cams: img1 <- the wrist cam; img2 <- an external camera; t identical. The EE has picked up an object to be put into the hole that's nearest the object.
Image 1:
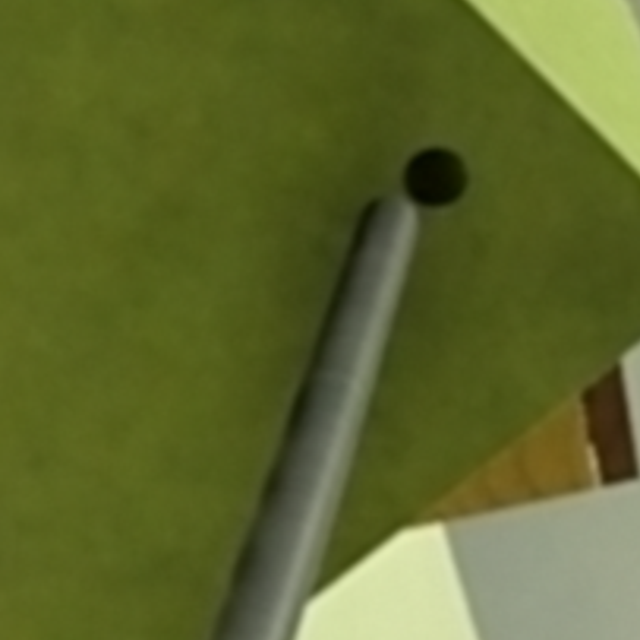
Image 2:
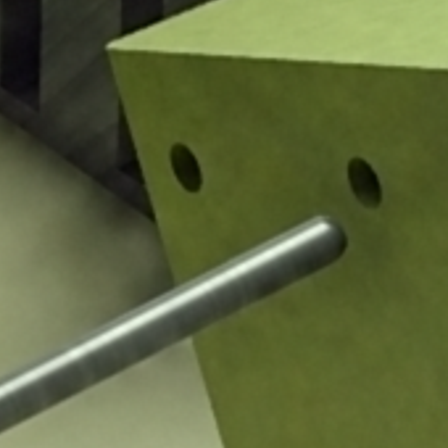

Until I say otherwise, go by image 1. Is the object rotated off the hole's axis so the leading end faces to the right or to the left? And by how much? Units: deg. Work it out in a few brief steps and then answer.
Leading end at [392, 213]
30 mm back along its center line: [325, 419]
If it were straight, that would be at [407, 435]
The difference has a component of 80.5 px to the left
At about 16.38 px/mm, that's 80.5 / 16.38 = 4.9 mm
Its rear end leans asin(4.9 / 30) = 9° that way, so its leading end points to the right
Answer: 9 degrees right
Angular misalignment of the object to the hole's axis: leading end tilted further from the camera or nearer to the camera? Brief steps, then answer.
Leading end at [392, 213]
30 mm back along its center line: [325, 419]
If it were straight, that would be at [407, 435]
The difference has a component of 20.3 px nearer to the camera
At about 13.81 px/mm, that's 20.3 / 13.81 = 1.5 mm
Its rear end leans asin(1.5 / 30) = 3° that way, so its leading end points further from the camera
Answer: Further
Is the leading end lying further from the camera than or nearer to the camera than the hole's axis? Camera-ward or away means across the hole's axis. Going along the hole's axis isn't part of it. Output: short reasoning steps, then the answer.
Image 1: leading end at [392, 213], hole at [436, 177]
Image 2: leading end at [343, 230], hole at [364, 183]
Let g be the gap along the axis, d the offset away from image 1's camera, and s the offset to the right in image 1
s ≈ -3.6 mm
In image 1 it looks 2.2 mm out along the axis: 0.44 g + 0.9 d + 0.03 s = 2.2
In image 2 it looks 3.4 mm out along the axis: 0.87 g - 0.3 d - 0.4 s = 3.4
Solving: g = 2.7 mm, d = 1.3 mm
Answer: Further
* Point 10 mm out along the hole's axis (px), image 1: [443, 238]
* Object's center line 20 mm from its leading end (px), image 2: [153, 327]
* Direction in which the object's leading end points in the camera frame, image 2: [0.81, -0.43, 0.40]
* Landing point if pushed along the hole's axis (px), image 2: [367, 220]
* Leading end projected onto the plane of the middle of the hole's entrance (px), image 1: [390, 197]
